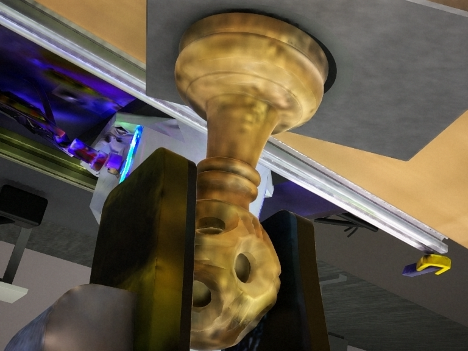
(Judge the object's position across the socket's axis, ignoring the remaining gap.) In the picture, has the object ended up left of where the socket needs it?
Yes

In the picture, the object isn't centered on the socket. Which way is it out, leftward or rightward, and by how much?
Leftward, 2 mm

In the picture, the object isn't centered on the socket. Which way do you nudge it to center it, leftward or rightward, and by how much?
Rightward, 2 mm

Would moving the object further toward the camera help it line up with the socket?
No

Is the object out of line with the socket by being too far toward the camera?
Yes
